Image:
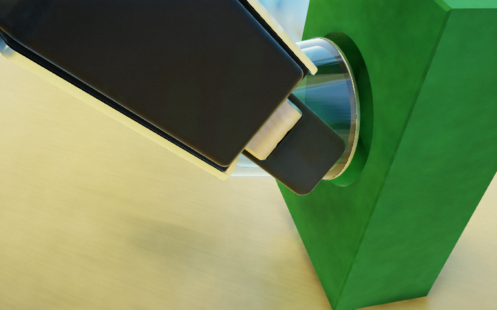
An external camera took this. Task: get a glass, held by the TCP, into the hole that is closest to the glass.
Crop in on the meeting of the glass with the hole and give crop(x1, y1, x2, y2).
crop(210, 0, 480, 270)
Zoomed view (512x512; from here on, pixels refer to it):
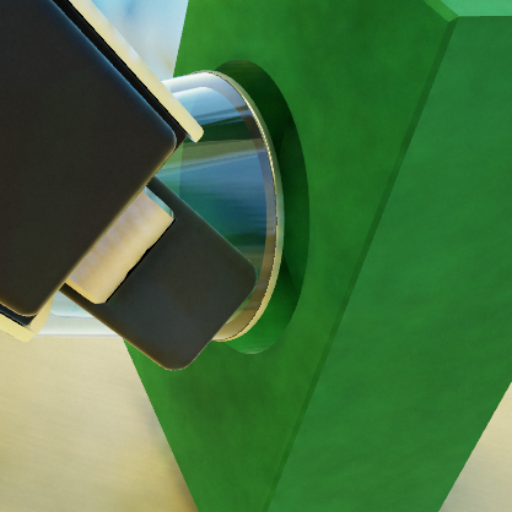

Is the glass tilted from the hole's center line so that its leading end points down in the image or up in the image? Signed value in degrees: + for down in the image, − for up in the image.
-1

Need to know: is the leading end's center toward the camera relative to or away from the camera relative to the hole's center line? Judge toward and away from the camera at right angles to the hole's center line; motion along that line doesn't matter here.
Away

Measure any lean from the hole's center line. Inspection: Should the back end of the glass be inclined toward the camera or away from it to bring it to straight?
The back end should be inclined 5° away from the camera.

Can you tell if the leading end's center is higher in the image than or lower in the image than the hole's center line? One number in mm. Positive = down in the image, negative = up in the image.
-1

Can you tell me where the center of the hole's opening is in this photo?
[235, 208]

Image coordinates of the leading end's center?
[209, 207]

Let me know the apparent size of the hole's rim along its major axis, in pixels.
295

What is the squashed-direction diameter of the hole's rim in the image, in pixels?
129

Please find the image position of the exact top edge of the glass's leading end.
[200, 71]

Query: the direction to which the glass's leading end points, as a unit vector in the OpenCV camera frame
[0.93, -0.11, 0.36]

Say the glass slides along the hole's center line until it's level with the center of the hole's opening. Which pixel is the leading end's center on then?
[233, 205]

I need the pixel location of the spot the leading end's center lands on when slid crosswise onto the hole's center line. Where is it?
[212, 210]
